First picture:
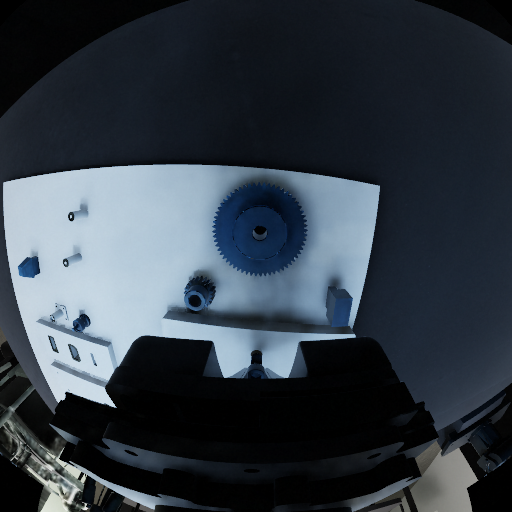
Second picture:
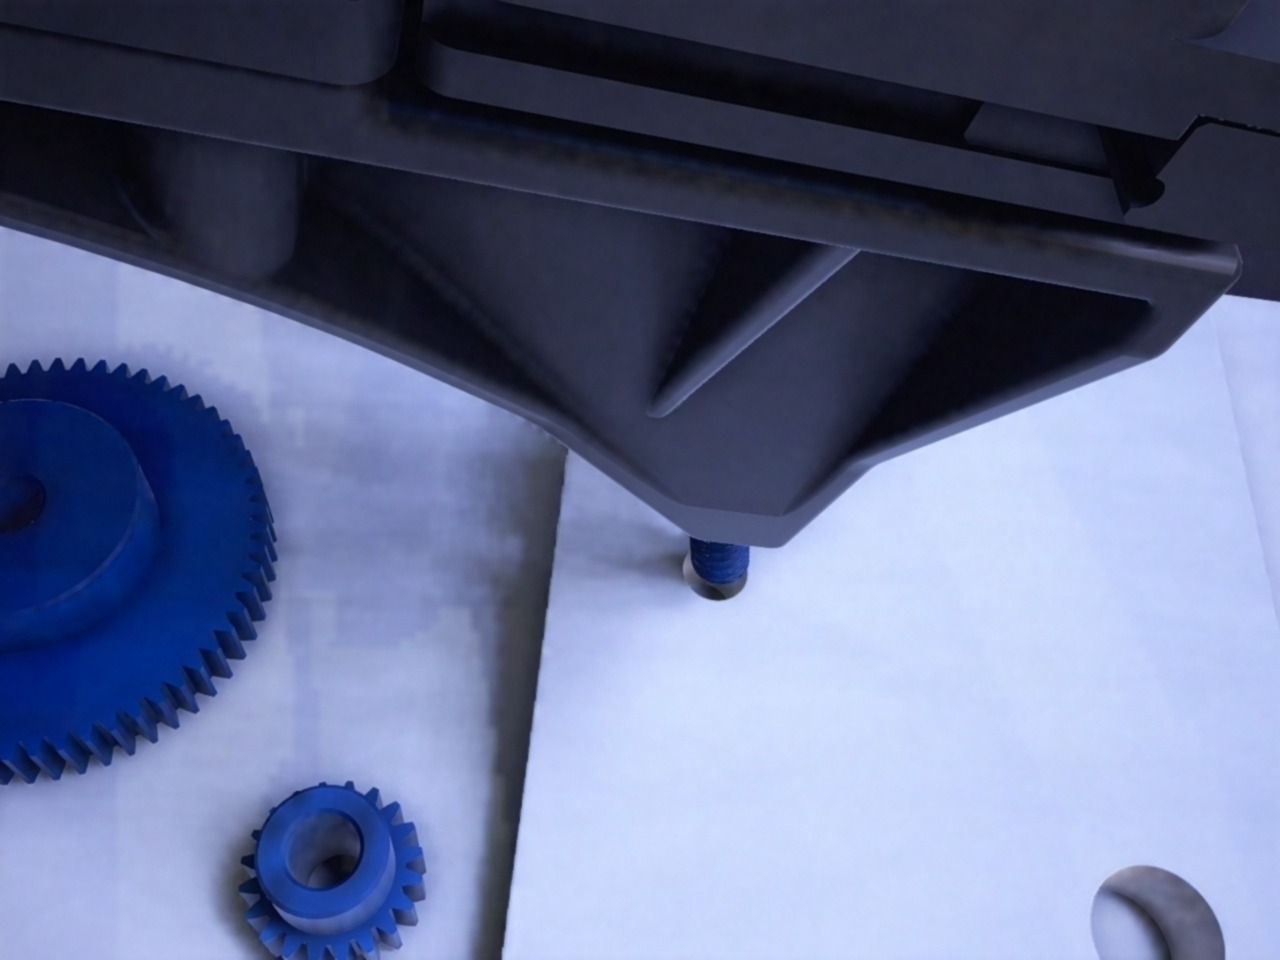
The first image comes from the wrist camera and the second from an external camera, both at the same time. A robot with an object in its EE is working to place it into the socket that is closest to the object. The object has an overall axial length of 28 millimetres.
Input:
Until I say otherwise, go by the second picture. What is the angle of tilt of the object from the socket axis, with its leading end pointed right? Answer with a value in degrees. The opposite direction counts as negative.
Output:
10
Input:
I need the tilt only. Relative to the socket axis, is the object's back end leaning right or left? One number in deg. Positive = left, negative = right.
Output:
10
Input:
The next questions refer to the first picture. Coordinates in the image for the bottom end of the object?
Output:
[256, 357]
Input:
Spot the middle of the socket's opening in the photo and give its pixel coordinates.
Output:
[256, 354]
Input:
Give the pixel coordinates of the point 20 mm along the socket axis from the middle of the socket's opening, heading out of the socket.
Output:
[255, 371]
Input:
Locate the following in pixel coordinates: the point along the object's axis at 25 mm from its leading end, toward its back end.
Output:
[256, 374]
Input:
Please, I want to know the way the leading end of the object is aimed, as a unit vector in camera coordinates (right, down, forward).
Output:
[0.02, -0.08, 1.00]
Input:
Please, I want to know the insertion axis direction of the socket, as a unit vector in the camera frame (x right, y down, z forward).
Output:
[0.03, -0.25, 0.97]
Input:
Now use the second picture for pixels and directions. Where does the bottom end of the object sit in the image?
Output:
[720, 560]
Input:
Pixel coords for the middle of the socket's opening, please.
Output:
[715, 570]
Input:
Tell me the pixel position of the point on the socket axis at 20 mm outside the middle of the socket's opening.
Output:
[740, 501]
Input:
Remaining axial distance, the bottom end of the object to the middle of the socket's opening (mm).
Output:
3.0 mm
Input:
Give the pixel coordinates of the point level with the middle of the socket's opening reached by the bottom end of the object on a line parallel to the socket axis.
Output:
[716, 569]
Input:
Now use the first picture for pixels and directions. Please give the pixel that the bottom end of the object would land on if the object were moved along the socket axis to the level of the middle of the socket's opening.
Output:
[256, 354]
